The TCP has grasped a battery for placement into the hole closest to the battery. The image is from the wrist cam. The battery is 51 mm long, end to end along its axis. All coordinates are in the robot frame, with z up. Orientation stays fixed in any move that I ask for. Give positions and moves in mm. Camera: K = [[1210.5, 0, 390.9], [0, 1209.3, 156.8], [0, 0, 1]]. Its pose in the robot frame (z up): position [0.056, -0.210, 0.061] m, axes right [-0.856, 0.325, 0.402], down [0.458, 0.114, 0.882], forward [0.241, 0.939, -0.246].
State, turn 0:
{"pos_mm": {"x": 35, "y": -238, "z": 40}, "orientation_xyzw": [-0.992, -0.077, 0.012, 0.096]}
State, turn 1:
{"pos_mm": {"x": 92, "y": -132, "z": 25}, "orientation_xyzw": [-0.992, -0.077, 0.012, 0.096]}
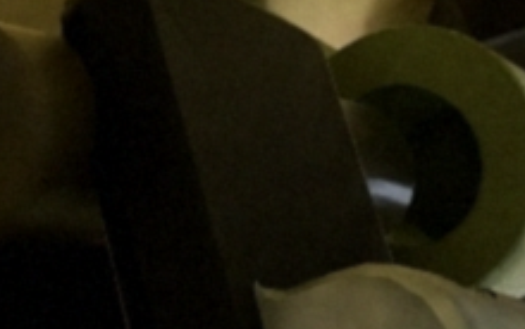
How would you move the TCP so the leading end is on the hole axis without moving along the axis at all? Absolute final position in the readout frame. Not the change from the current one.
{"x": 88, "y": -132, "z": 25}
